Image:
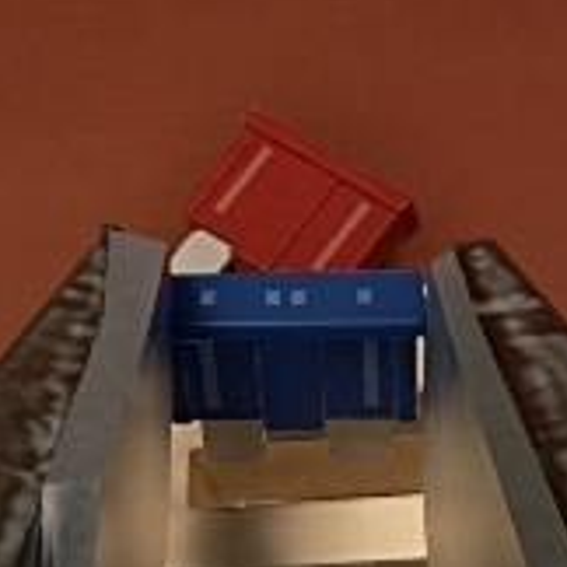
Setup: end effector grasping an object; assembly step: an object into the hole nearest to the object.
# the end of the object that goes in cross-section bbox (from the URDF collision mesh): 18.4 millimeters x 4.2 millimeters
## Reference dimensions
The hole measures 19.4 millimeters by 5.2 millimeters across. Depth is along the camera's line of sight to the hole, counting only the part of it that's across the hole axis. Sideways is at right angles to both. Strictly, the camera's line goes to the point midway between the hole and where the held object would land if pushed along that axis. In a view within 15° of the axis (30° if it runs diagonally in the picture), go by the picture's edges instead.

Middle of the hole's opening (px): [308, 470]
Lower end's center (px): [298, 459]
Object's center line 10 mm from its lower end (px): [292, 380]
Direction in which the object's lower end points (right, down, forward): [0.07, 0.65, 0.76]
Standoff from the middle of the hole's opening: 2.3 mm
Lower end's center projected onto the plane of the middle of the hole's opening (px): [304, 470]

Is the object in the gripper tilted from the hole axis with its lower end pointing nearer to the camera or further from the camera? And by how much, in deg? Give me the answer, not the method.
8 deg nearer

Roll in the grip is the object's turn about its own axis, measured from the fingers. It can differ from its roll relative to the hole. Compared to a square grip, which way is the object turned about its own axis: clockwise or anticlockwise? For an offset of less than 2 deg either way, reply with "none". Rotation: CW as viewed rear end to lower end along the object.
none

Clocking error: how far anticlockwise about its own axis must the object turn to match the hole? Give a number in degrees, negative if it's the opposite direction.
0
